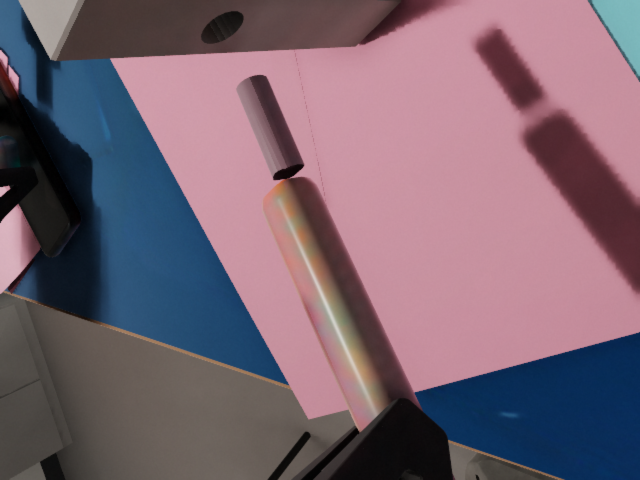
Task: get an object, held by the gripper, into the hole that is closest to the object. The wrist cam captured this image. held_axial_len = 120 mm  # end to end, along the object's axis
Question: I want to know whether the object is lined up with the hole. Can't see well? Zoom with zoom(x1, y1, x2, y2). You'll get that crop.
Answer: zoom(190, 0, 450, 260)
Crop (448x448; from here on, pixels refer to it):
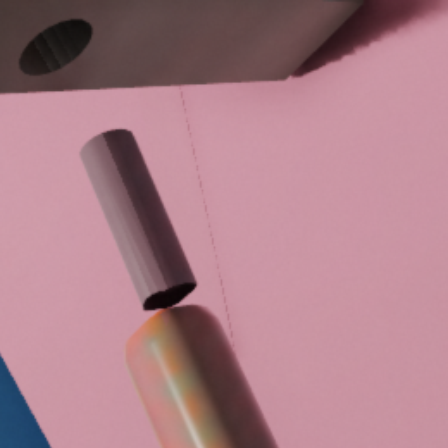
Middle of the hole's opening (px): (56, 48)
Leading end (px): (106, 145)
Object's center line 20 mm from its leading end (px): (157, 258)
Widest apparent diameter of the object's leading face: 57 px
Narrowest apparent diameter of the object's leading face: 29 px
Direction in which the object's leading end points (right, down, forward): [-0.40, -0.89, 0.21]
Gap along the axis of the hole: 13 mm
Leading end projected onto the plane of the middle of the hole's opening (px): (63, 71)
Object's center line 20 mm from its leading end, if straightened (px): (171, 257)
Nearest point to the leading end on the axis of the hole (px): (100, 125)

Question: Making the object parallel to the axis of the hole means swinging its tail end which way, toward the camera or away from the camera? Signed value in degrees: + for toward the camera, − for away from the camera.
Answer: -7

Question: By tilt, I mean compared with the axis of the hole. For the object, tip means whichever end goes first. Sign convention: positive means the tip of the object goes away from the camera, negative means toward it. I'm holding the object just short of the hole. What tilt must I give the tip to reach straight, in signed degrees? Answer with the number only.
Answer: -7

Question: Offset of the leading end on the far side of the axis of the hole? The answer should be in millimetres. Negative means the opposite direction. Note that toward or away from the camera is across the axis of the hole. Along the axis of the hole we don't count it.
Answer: 7
